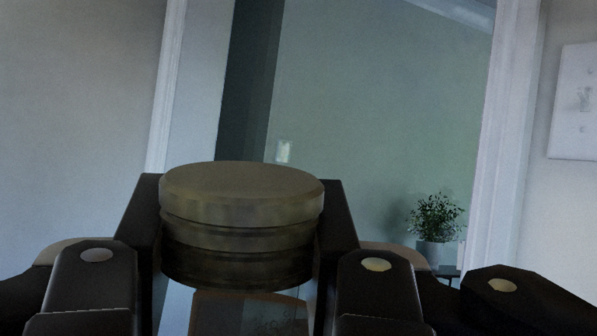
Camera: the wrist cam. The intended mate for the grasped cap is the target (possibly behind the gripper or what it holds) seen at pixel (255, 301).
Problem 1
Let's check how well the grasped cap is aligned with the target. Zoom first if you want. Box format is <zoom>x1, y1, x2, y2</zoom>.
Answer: <zoom>60, 36, 360, 336</zoom>
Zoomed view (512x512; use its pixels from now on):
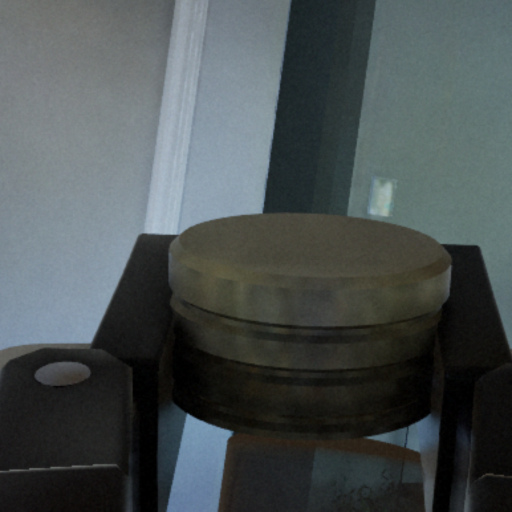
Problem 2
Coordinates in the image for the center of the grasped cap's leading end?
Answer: [305, 386]
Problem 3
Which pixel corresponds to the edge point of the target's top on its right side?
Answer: [440, 465]
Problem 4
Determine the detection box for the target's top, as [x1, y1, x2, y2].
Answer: [227, 429, 438, 479]
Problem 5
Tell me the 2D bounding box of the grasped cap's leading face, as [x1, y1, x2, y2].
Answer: [167, 341, 441, 442]
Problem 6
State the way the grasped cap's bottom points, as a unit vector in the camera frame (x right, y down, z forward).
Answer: [-0.07, 0.97, 0.22]
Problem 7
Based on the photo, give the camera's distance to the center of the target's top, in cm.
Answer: 13.3 cm
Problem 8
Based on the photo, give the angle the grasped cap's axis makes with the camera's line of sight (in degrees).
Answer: 68.8 degrees
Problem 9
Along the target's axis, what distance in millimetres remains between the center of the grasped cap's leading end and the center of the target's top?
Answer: 7.8 mm
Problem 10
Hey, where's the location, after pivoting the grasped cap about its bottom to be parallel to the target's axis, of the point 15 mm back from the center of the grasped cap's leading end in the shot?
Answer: [323, 255]
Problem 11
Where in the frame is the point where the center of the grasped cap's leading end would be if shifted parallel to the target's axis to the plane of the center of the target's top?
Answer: [296, 454]
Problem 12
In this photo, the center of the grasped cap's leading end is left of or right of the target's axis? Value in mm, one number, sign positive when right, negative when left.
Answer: -4.3
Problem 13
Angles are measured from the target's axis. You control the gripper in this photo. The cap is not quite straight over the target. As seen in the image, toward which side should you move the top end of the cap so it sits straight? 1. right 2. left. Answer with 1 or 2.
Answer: 1
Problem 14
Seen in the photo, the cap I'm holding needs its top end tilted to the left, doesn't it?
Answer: No
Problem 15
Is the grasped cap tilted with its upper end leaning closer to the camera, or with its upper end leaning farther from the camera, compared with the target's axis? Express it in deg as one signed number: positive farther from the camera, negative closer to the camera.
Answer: -13.3
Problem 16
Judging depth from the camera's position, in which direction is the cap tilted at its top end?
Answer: Toward the camera's position
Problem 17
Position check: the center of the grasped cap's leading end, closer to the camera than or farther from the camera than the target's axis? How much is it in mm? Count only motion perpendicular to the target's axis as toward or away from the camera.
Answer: Closer, 3.8 mm
